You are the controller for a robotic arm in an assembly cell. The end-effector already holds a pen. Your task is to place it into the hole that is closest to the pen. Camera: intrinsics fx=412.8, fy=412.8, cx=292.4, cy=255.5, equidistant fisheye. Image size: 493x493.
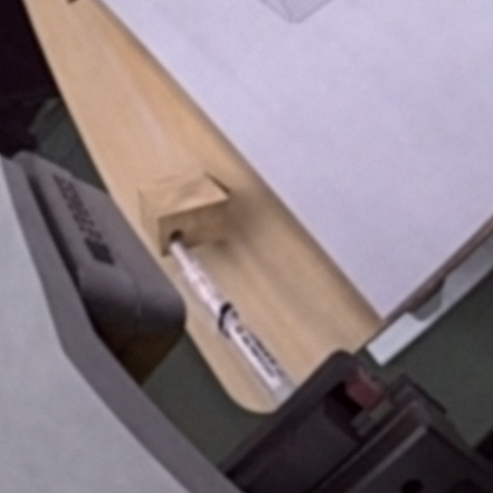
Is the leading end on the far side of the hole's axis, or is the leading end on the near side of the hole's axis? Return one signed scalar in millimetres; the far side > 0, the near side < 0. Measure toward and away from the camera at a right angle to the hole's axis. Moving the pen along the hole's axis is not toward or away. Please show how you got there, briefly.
Leading end at (173, 244), hole at (176, 236)
Gap along the axis ≈ 1.1 mm
Pushed straight in, it lands at (172, 243)
Its miss has a component of 3.2 px to the far side
Scale that way ≈ 1.47 px/mm
Offset = 3.2 / 1.47 = 2.2 mm
Answer: +2.2
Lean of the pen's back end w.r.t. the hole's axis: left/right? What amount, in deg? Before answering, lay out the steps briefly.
Leading end at (173, 244)
50 mm back along its center line: (221, 310)
If it were straight, that would be at (217, 311)
The difference has a component of 3.2 px right
At about 2.33 px/mm, that's 3.2 / 2.33 = 1.4 mm
Its back end leans asin(1.4 / 50) = 2° that way, so its leading end points left
Answer: Right, 2°
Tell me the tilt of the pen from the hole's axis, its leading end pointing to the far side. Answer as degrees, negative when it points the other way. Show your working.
If it were straight, the pen would be seen about 43° from end-on
It's seen about 43° from end-on
Its back end leans 43 - 43 = 0°
Answer: 0
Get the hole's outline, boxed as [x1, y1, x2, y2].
[169, 229, 184, 243]
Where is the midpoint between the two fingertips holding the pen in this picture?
(321, 434)
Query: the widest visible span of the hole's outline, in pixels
16 px
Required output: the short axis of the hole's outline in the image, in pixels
12 px
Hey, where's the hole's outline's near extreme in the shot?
(173, 231)
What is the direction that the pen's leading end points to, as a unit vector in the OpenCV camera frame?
[-0.59, -0.58, 0.57]
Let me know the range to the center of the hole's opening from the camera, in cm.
21.0 cm
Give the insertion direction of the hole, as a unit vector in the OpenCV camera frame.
[-0.56, -0.58, 0.58]
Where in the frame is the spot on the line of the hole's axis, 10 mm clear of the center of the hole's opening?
(184, 248)
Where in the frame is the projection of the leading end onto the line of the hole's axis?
(177, 237)
